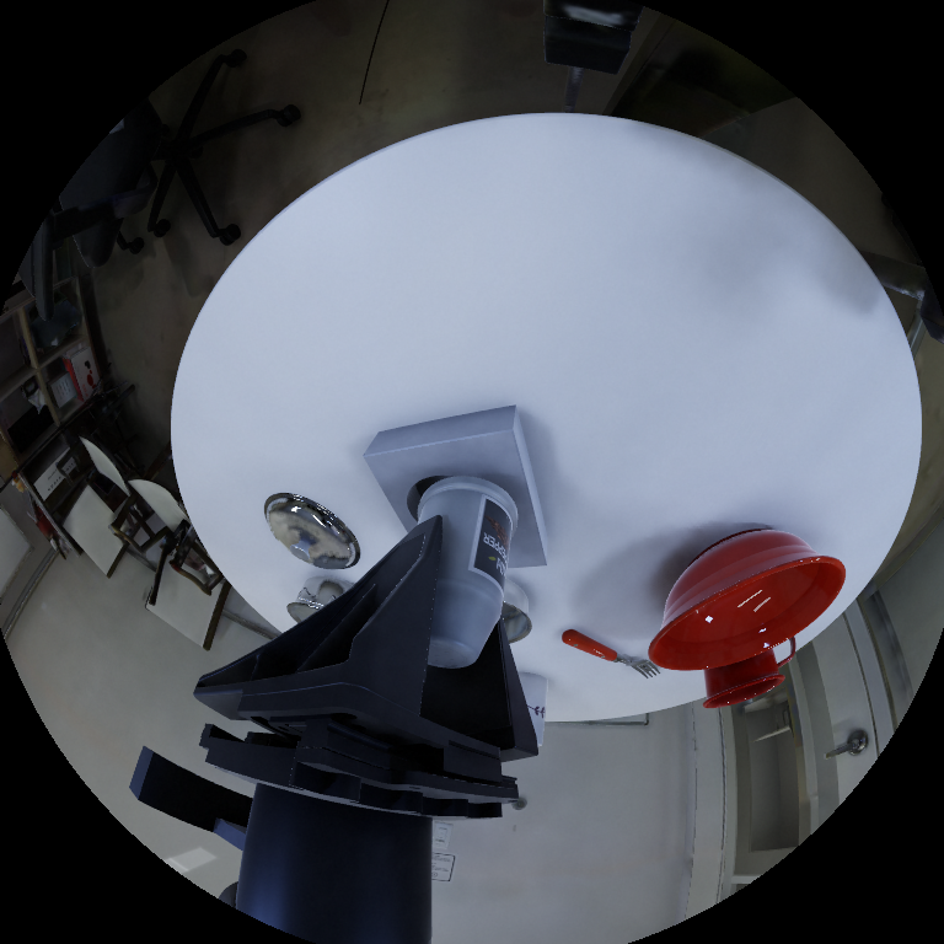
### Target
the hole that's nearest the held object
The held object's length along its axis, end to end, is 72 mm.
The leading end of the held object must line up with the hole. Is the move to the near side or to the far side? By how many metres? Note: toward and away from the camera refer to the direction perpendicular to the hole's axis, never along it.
0.016 m to the far side
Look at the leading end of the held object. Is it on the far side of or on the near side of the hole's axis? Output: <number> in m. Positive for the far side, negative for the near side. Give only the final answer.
-0.016
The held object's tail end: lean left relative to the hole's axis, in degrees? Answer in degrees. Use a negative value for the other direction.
-0.3
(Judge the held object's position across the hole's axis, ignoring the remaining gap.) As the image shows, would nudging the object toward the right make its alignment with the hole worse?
Yes
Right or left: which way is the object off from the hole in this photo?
It's off to the right.
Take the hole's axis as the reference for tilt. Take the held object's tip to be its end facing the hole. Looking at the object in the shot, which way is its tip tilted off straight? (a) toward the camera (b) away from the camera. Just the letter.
b
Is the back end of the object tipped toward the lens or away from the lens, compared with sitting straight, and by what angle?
Toward the lens, 3.8°
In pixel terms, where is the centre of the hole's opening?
(450, 509)
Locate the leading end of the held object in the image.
(468, 513)
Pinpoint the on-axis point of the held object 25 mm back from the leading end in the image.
(459, 553)
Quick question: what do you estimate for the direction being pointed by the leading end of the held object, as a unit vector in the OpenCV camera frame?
[0.14, -0.58, 0.80]
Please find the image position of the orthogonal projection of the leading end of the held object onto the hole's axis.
(444, 529)
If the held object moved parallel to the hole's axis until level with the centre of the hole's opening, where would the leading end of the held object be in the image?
(473, 492)
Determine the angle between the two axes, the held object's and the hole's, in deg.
3.8
